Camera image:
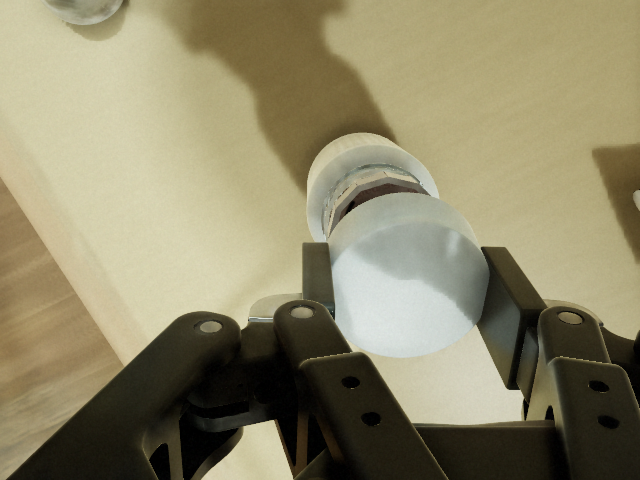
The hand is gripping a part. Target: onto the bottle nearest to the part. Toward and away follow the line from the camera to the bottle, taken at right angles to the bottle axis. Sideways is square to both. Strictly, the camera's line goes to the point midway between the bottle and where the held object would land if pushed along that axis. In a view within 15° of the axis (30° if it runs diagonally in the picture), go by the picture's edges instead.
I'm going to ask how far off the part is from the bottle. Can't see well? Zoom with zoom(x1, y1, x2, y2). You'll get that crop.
zoom(240, 90, 520, 370)
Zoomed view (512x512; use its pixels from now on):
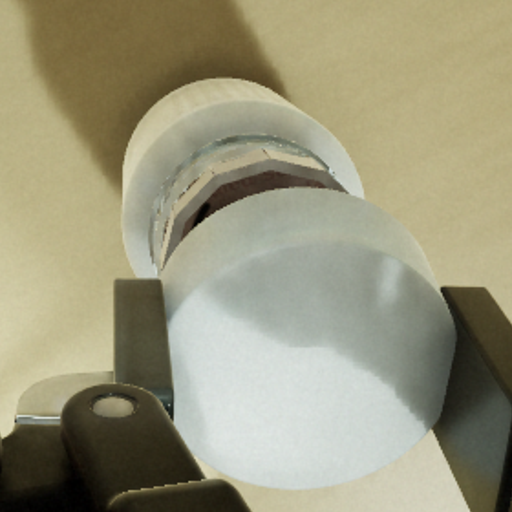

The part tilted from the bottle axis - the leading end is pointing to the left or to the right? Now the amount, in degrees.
8° right

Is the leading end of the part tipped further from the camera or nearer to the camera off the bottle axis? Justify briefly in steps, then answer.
Leading end at (292, 313)
10 mm back along its center line: (301, 349)
If it were straight, that would be at (303, 332)
The difference has a component of 14.5 px further from the camera
At about 6.34 px/mm, that's 14.5 / 6.34 = 2.3 mm
Its tail end leans asin(2.3 / 10) = 13° that way, so its leading end points nearer to the camera
Final answer: Nearer
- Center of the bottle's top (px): (271, 267)
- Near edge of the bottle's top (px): (220, 172)
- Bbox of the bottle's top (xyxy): [162, 158, 380, 370]
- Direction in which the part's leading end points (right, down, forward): [-0.01, -0.50, 0.86]
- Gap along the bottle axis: 21.8 mm
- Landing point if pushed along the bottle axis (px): (274, 278)
